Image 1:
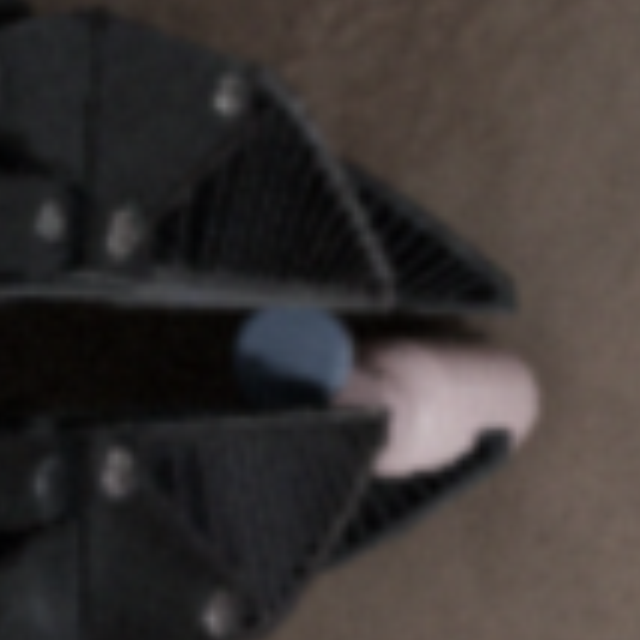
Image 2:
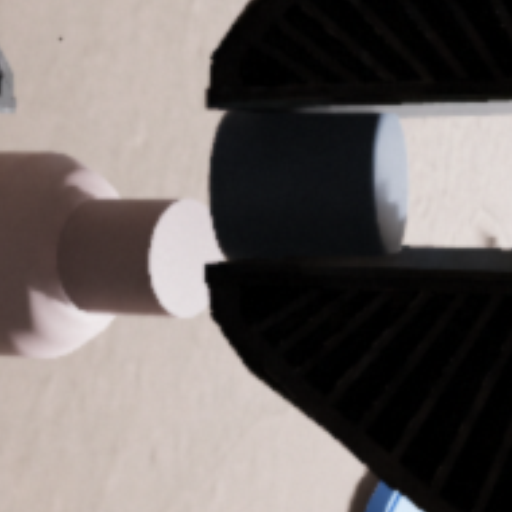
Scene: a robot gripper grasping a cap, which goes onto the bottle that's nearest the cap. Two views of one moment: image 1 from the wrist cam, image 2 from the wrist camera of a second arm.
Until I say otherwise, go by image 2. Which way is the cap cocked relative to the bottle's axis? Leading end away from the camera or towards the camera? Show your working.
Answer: If it were straight, the cap would be seen about 54° from end-on
It's seen about 71° from end-on
Its tail end leans 71 - 54 = 17° away from the camera, so its leading end points towards the camera
Final answer: Towards

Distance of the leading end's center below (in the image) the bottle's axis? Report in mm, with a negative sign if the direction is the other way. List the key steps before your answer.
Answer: Leading end at (232, 185), bottle at (188, 258)
Gap along the axis ≈ 8.4 mm
Pushed straight on, it lands at (159, 185)
Its miss has a component of 72.5 px up in the image
Scale that way ≈ 10.51 px/mm
Offset = 72.5 / 10.51 = 6.9 mm
Final answer: -6.9

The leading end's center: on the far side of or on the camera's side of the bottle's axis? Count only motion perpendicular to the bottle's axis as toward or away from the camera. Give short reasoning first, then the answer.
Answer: Image 2: leading end at (232, 185), bottle at (188, 258)
Image 1: leading end at (299, 358), bottle at (348, 409)
Let g be the gap along the axis, d the offset away from image 2's camera, and s the offset downward in image 2
s ≈ -6.9 mm
In image 2 it looks 3.8 mm out along the axis: 0.79 g + 0.61 d + 0.02 s = 3.8
In image 1 it looks 6.5 mm out along the axis: 0.37 g - 0.92 d + 0.12 s = 6.5
Solving: g = 8.5 mm, d = -4.5 mm
Final answer: Camera's side

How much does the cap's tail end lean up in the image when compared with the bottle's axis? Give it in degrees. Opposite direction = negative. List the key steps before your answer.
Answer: Leading end at (232, 185)
10 mm back along its center line: (338, 184)
If it were straight, that would be at (324, 185)
The difference has a component of 1.4 px up in the image
At about 11.07 px/mm, that's 1.4 / 11.07 = 0.1 mm
Its tail end leans asin(0.1 / 10) = 1° that way, so its leading end points down in the image
Final answer: 1
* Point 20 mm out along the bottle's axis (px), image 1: (292, 413)
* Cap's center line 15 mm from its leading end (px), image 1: (287, 357)
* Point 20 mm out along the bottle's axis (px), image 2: (365, 262)
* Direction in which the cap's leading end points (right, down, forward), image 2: [-0.99, 0.01, 0.13]
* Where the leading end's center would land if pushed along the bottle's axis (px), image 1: (322, 358)

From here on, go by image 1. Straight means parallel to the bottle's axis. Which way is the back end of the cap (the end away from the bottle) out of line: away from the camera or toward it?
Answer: Toward it

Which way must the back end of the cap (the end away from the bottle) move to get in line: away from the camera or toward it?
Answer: Away from the camera
